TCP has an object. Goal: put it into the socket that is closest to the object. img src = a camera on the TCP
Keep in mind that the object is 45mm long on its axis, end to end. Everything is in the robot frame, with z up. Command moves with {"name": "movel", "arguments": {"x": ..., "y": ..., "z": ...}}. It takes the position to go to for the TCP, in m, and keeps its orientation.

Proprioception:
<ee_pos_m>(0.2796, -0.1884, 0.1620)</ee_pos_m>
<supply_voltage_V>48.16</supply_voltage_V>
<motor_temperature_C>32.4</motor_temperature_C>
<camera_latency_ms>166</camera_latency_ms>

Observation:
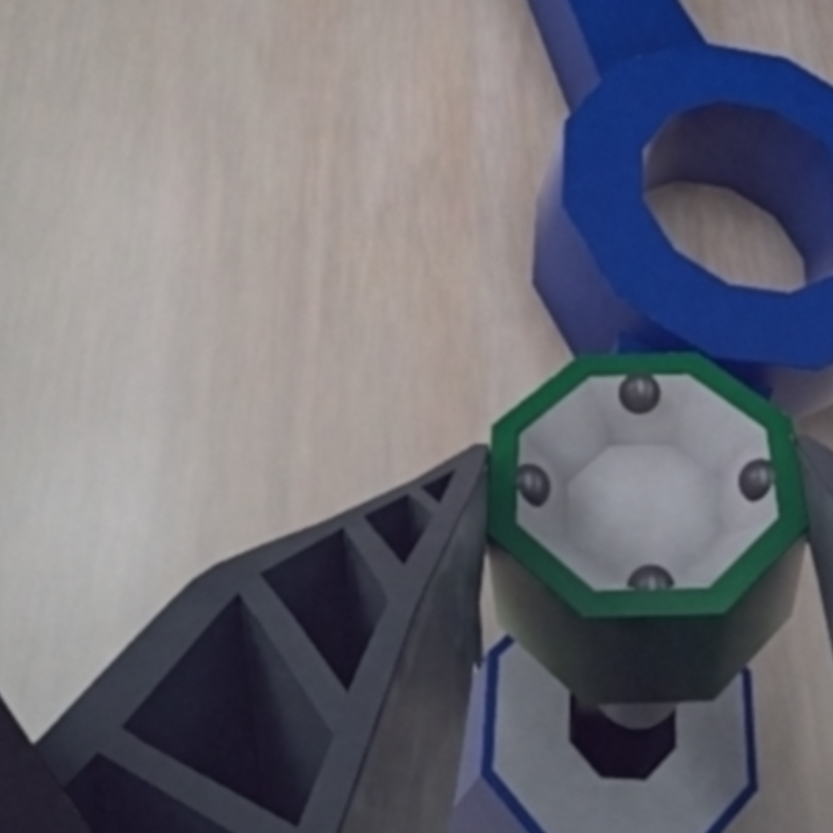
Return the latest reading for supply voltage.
48.16 V
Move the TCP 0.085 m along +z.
{"name": "movel", "arguments": {"x": 0.2796, "y": -0.1884, "z": 0.2470}}
